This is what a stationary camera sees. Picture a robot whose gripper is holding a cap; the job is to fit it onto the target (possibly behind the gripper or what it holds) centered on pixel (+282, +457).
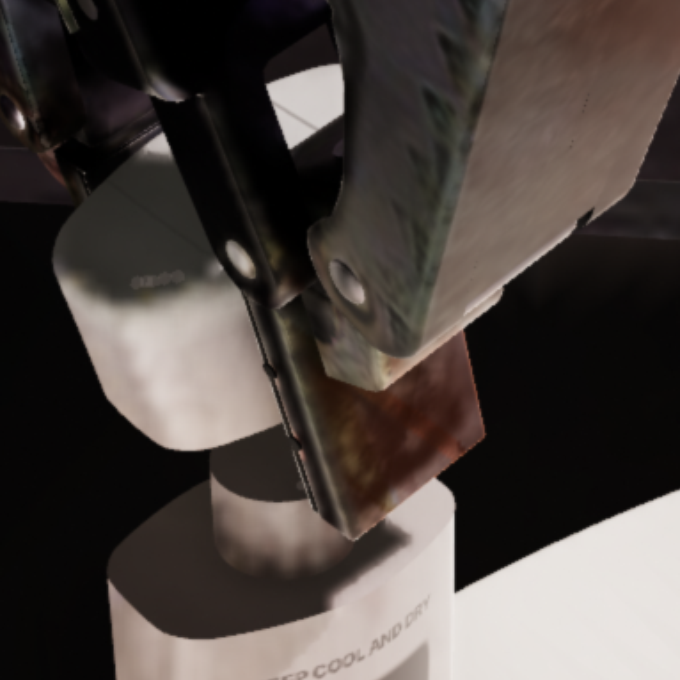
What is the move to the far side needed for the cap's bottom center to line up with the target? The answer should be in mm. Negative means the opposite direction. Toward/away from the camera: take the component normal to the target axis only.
-2
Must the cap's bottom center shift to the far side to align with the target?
no
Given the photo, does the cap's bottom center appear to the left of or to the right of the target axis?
right
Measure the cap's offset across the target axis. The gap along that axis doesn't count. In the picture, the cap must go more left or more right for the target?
More left
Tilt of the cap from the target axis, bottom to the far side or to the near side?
far side
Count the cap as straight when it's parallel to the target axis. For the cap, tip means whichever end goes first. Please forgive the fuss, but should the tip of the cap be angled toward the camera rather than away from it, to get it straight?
Yes
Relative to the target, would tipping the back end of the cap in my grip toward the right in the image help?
Yes
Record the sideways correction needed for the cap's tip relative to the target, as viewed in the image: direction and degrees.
Left, 11°
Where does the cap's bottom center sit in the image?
(286, 316)
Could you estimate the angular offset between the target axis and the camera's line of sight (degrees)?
55 degrees
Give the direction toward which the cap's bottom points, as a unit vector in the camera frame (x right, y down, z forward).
[0.22, 0.72, 0.66]
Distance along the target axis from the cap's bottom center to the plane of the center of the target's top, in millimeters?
19 mm
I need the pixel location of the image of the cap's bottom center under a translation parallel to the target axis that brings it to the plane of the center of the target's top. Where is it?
(291, 450)
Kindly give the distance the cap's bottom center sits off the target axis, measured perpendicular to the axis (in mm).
2 mm
